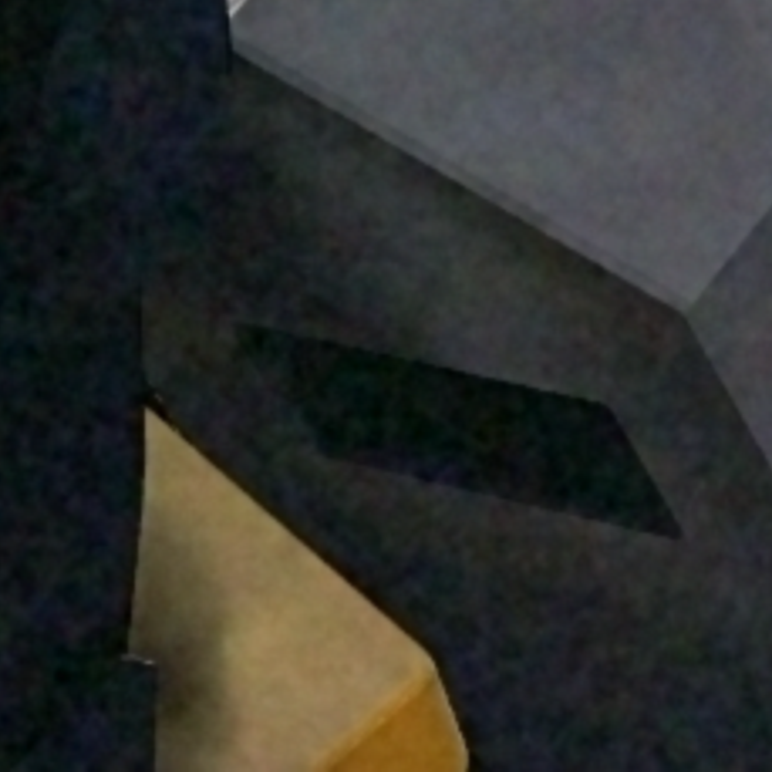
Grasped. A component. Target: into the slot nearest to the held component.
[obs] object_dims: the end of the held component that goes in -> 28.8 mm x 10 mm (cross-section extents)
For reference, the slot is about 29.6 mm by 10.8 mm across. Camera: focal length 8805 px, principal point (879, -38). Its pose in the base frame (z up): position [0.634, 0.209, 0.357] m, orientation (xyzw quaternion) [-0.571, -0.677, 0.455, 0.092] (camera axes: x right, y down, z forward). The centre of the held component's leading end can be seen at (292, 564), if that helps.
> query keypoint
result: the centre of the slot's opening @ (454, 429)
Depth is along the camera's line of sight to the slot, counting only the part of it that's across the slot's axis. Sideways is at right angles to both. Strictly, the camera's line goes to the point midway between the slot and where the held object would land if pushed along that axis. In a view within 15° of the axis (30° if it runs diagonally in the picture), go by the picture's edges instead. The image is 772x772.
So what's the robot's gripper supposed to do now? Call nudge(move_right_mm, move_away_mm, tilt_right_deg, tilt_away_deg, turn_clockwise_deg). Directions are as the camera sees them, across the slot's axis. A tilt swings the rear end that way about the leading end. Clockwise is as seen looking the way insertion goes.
nudge(2.2, 1.4, 10, -10, -19)
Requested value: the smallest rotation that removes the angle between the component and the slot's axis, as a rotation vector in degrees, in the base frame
[0, 1, 14]
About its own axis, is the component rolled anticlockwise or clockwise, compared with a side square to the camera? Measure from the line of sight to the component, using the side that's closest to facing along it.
Anticlockwise
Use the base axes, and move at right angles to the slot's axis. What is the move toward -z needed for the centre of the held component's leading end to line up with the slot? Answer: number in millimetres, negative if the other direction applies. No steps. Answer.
2.6
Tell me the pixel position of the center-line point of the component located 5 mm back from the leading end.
(222, 623)
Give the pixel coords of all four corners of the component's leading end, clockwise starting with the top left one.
(105, 367), (444, 663), (482, 764), (147, 469)
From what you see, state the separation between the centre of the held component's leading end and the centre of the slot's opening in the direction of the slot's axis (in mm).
12.9
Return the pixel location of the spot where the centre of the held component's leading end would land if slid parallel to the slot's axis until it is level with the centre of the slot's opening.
(430, 395)
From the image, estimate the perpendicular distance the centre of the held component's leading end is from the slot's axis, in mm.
2.6
